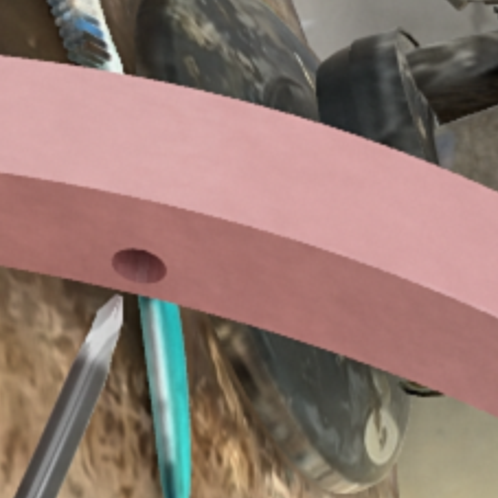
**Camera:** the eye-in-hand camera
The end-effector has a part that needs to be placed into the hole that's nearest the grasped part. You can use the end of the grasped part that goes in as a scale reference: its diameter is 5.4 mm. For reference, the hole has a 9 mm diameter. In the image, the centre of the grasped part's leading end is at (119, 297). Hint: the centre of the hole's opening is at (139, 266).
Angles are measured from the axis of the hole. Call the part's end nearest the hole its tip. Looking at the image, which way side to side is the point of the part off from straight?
Right
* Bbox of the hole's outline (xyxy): [111, 248, 166, 283]
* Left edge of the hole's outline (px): (111, 260)
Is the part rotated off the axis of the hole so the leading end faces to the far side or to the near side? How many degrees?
0°
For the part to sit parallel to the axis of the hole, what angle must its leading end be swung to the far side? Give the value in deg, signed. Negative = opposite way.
0
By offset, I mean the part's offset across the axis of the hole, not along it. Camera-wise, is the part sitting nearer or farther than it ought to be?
nearer
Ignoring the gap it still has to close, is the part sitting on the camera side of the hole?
Yes
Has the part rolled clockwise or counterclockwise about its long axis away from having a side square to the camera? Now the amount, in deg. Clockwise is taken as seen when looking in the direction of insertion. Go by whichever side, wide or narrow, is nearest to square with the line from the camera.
7° counterclockwise
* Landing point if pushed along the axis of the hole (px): (127, 247)
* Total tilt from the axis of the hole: 10°
